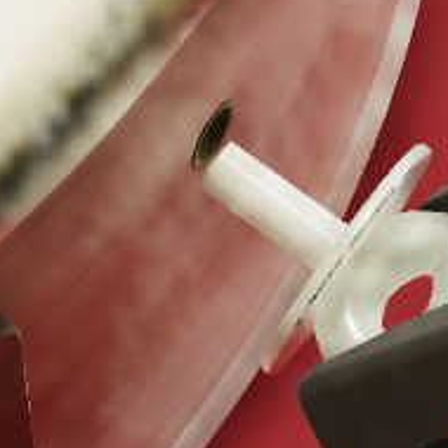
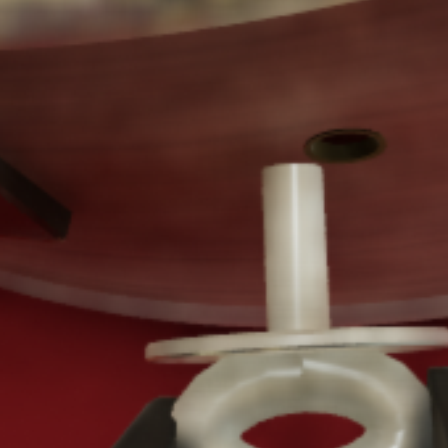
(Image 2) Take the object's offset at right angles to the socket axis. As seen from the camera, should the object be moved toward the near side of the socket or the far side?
far
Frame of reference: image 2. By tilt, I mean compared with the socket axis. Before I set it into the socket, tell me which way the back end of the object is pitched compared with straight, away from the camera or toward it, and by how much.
Away from the camera by 11.8°
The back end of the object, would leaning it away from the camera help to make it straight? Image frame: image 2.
No
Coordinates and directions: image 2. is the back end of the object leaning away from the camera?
yes
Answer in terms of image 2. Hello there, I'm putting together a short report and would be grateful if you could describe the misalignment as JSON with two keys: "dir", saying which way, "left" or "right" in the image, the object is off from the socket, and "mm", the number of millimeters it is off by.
{"dir": "left", "mm": 5.1}
